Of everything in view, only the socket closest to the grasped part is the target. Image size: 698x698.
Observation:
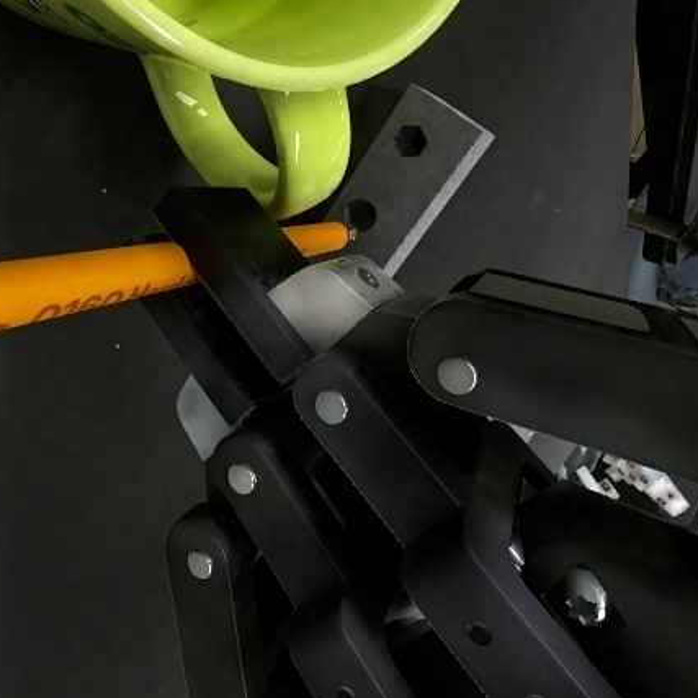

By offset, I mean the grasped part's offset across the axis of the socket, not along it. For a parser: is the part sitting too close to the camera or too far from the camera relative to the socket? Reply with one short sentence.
It is too far from the camera.
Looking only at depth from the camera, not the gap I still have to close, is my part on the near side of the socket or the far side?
It's on the far side.
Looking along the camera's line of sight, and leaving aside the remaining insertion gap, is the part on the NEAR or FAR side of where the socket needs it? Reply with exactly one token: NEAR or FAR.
FAR
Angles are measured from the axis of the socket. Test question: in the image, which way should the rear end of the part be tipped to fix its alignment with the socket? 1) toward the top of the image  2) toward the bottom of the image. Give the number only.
2
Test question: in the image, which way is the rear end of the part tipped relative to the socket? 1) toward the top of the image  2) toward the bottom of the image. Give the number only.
1
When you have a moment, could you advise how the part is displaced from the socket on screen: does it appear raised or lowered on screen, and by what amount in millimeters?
Lowered, 3.7 mm
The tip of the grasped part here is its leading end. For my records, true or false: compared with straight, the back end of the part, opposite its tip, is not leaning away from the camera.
False
